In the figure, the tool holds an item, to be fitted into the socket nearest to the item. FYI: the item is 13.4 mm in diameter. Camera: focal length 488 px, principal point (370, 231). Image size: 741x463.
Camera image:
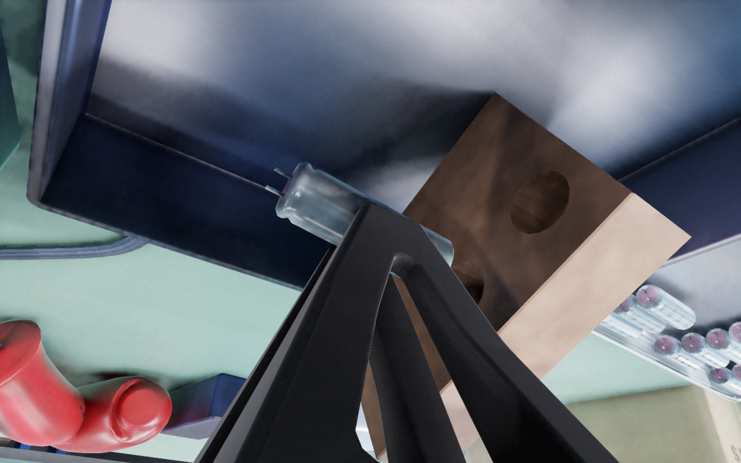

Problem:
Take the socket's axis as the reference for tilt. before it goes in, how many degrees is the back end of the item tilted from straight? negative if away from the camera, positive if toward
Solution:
-14.3°
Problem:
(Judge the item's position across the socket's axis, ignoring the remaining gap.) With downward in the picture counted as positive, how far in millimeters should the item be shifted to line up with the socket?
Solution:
+3.6 mm
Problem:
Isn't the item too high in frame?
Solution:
Yes
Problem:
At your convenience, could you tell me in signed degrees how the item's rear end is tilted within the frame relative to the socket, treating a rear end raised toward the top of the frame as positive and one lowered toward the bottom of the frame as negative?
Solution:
+3.4°
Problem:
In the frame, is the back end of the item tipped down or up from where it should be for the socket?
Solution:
up
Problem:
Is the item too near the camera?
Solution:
Yes
